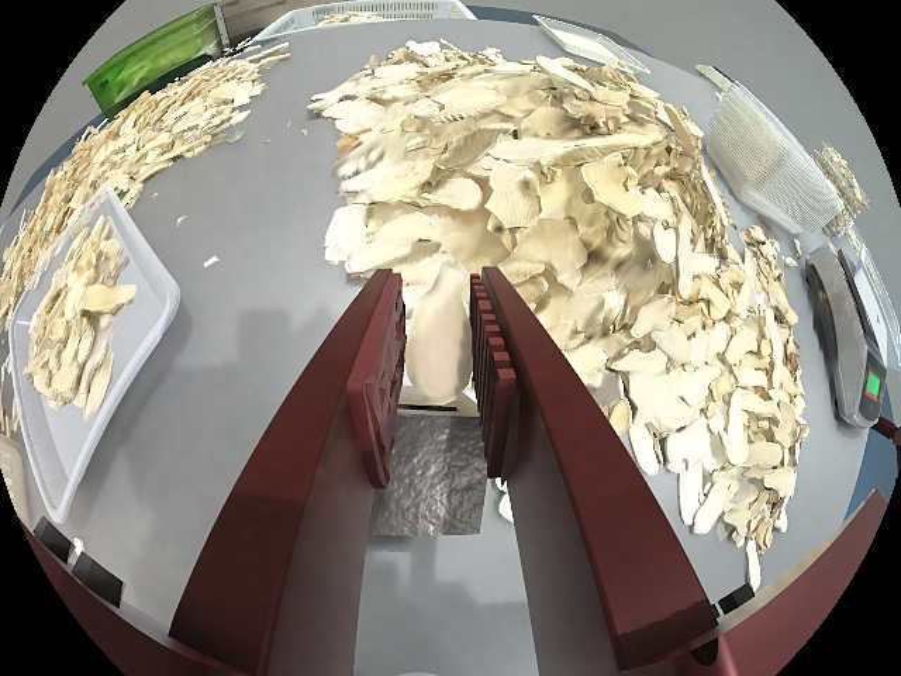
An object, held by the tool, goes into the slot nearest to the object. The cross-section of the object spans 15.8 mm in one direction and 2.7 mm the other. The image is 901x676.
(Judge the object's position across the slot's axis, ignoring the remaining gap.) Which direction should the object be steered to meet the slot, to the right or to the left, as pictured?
It should be steered to the left.
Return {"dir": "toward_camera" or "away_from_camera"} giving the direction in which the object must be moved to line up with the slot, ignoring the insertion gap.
{"dir": "away_from_camera"}
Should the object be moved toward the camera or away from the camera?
away from the camera
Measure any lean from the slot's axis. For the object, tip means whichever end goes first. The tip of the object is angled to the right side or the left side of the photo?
It is angled to the left side.
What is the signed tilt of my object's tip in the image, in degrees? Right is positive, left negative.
-2°
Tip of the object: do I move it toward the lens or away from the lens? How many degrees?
Away from the lens, 13°
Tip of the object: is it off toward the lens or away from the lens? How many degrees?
Toward the lens, 13°
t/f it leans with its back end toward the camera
false
